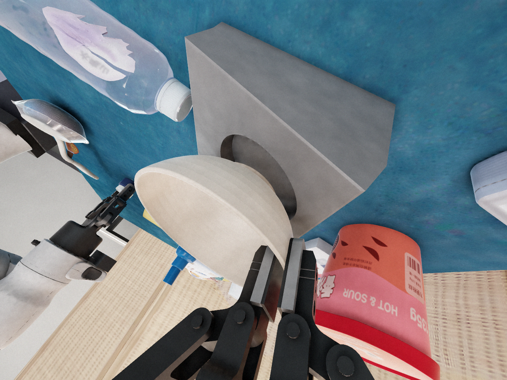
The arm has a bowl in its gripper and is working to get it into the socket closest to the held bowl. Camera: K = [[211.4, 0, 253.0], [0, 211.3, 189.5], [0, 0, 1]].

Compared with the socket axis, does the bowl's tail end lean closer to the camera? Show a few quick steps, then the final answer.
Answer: If it were straight, the bowl would be seen about 67° from end-on
It's seen about 56° from end-on
Its tail end leans 67 - 56 = 11° closer to the camera, so its leading end points farther from the camera
=> Yes

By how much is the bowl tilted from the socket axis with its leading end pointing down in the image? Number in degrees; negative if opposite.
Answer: -11

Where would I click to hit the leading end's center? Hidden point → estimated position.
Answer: (245, 189)

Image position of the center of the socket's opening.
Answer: (254, 181)

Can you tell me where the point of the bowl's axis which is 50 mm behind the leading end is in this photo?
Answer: (206, 237)

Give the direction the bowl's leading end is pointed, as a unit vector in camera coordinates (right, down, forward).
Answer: [0.50, -0.65, 0.58]

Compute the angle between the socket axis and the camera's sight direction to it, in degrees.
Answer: 64°

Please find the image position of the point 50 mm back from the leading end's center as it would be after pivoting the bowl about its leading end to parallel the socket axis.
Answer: (194, 229)

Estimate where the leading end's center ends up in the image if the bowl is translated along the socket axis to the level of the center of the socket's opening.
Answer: (254, 182)

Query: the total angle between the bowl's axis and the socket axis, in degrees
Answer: 16°

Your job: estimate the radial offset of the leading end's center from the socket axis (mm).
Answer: 1.4 mm
